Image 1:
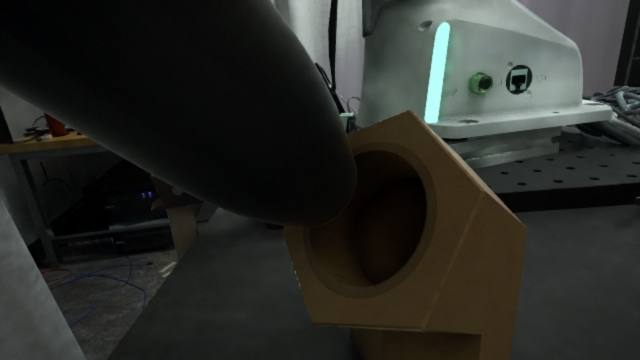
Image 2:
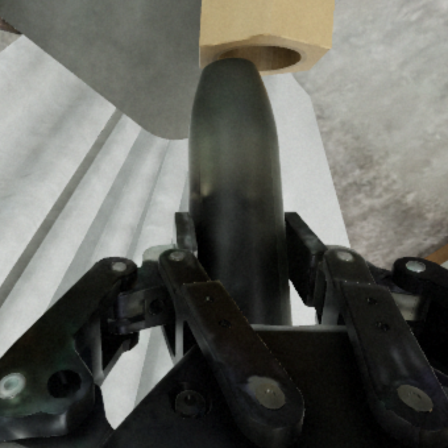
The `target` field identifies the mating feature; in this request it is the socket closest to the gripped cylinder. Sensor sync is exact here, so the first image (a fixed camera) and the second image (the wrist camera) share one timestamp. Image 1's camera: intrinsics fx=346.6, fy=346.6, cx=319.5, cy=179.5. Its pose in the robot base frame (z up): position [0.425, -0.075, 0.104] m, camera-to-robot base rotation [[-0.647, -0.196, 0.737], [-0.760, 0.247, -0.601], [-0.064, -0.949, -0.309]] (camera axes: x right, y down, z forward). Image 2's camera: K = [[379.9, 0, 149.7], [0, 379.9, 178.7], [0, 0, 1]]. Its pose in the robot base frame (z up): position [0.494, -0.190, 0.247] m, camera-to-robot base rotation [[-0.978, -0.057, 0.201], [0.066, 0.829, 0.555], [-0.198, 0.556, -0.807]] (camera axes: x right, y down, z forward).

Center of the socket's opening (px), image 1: [360, 215]
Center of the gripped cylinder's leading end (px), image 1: [318, 189]
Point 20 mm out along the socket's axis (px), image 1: [308, 191]
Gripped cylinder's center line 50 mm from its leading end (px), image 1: [174, 56]
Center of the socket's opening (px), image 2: [258, 59]
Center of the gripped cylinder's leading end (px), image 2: [228, 69]
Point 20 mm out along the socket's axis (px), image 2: [255, 103]
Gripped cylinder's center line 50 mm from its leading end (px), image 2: [233, 176]
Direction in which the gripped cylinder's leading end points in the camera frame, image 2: [0.00, -0.98, 0.21]
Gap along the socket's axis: 5 mm
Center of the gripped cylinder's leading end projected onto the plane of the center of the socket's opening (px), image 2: [229, 58]
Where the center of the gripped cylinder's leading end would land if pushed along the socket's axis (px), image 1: [330, 194]
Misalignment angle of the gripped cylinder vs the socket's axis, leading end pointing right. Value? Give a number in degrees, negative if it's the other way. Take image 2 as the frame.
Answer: -5.8
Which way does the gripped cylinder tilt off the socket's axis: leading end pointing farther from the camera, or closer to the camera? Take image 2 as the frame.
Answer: Farther
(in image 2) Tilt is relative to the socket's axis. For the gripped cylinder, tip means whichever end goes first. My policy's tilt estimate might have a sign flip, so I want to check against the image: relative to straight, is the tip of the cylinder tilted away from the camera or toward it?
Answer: The tip is tilted away from the camera.
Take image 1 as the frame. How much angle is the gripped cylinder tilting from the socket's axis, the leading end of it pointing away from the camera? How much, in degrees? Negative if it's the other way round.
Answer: 4.9
